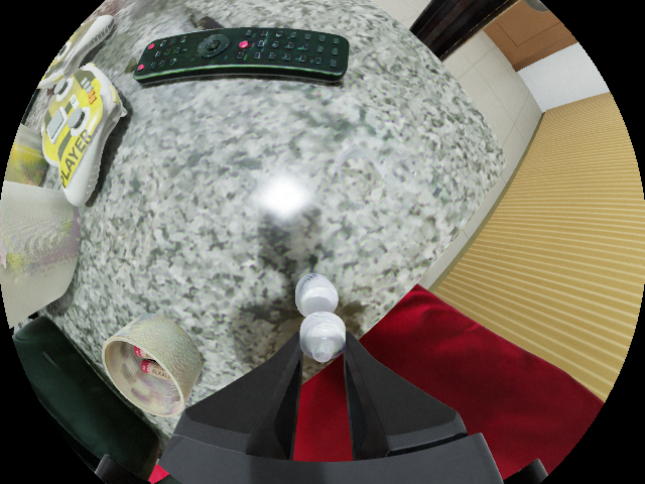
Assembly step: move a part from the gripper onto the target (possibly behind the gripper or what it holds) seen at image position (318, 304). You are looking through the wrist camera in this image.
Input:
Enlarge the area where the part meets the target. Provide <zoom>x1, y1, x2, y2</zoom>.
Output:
<zoom>250, 270, 360, 380</zoom>
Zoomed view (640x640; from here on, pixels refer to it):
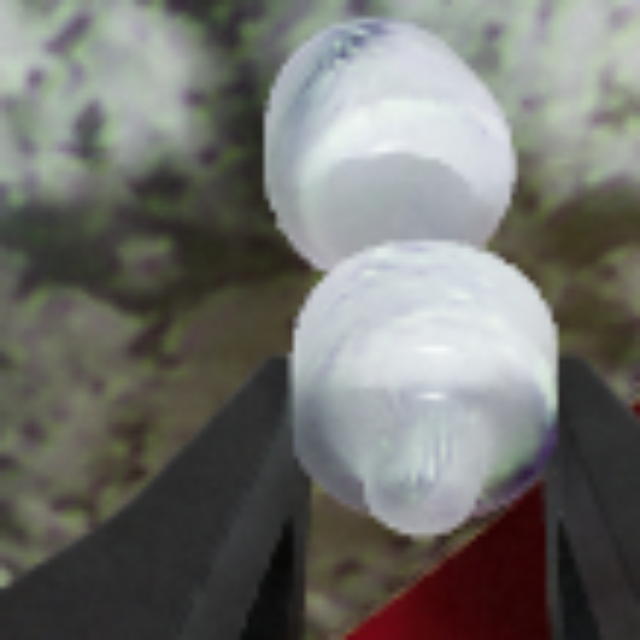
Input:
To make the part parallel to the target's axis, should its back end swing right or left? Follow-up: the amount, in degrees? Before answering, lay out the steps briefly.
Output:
Leading end at (425, 339)
20 mm back along its center line: (421, 497)
If it were straight, that would be at (466, 460)
The difference has a component of 55.6 px left
At about 13.29 px/mm, that's 55.6 / 13.29 = 4.2 mm
Its back end leans asin(4.2 / 20) = 12° that way, so its leading end points right
Answer: 12° right
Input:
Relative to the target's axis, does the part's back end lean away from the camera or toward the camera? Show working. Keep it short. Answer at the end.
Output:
Leading end at (425, 339)
20 mm back along its center line: (421, 497)
If it were straight, that would be at (466, 460)
The difference has a component of 25.9 px away from the camera
At about 10.47 px/mm, that's 25.9 / 10.47 = 2.5 mm
Its back end leans asin(2.5 / 20) = 7° that way, so its leading end points toward the camera
Answer: away
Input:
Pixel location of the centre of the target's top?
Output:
(401, 200)
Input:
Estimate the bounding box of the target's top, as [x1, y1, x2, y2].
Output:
[326, 129, 476, 268]
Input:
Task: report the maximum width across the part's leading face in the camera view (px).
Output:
258
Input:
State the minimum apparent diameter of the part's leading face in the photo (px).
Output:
197
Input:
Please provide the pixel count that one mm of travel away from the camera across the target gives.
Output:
8.2
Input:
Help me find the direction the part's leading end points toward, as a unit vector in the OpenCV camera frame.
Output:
[0.02, -0.28, 0.96]
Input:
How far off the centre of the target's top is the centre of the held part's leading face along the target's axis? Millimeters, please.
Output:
32.4 mm
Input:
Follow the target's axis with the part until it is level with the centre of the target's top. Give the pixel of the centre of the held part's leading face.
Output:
(381, 204)
